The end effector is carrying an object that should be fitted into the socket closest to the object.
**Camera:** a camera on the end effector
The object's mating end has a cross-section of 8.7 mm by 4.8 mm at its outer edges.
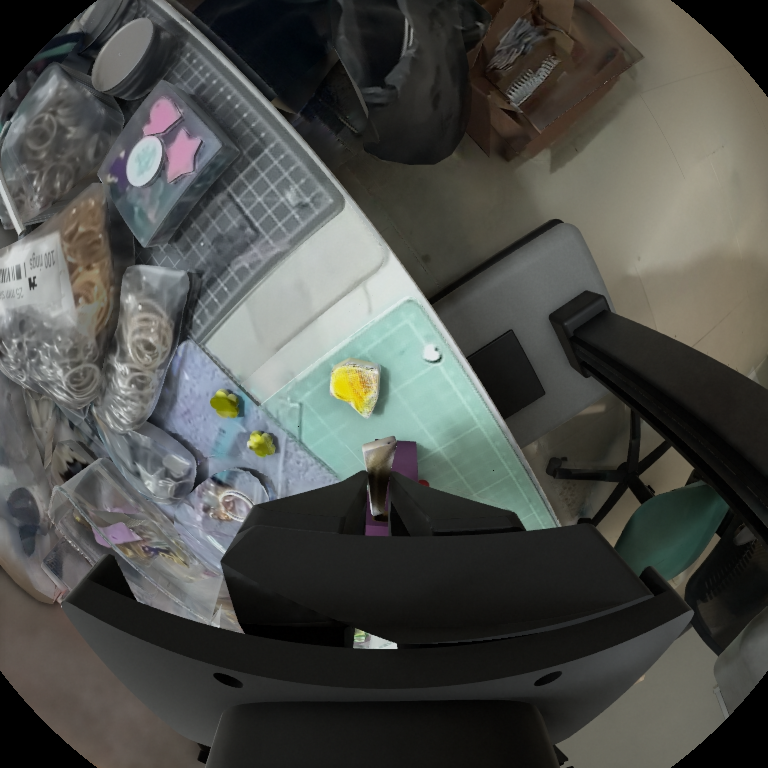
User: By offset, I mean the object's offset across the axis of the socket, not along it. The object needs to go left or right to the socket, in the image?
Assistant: Right
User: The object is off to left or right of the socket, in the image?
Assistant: Left
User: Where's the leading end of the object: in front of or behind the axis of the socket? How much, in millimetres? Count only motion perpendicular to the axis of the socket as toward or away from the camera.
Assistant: in front, 2 mm
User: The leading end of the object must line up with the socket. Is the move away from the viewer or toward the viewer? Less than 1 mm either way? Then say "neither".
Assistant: away
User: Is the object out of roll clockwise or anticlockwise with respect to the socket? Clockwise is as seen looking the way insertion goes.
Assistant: anticlockwise
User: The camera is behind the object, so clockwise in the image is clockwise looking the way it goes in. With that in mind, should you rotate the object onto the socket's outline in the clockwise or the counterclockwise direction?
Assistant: Rotate it in the clockwise direction.
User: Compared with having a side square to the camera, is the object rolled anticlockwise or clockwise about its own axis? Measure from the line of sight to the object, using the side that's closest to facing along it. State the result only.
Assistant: anticlockwise
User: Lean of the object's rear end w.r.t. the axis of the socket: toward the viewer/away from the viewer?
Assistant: toward
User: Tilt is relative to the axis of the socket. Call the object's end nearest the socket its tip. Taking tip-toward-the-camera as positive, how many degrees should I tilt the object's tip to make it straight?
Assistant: 7 degrees
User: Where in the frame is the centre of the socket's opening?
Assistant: x=385, y=516
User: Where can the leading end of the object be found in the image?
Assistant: x=377, y=511
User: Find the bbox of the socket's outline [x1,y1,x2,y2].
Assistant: [373, 511, 396, 521]
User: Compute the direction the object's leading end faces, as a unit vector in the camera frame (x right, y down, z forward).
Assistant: [-0.04, 0.86, 0.50]
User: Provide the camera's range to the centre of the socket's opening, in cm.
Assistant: 15.8 cm
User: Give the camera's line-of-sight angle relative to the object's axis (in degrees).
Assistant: 38°
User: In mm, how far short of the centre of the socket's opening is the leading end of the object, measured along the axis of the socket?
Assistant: 5 mm
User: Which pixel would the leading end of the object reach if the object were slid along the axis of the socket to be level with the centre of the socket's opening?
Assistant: x=377, y=518
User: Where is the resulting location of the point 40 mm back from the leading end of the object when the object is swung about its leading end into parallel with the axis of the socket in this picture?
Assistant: x=380, y=438
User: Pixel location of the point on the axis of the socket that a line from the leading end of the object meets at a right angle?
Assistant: x=385, y=509
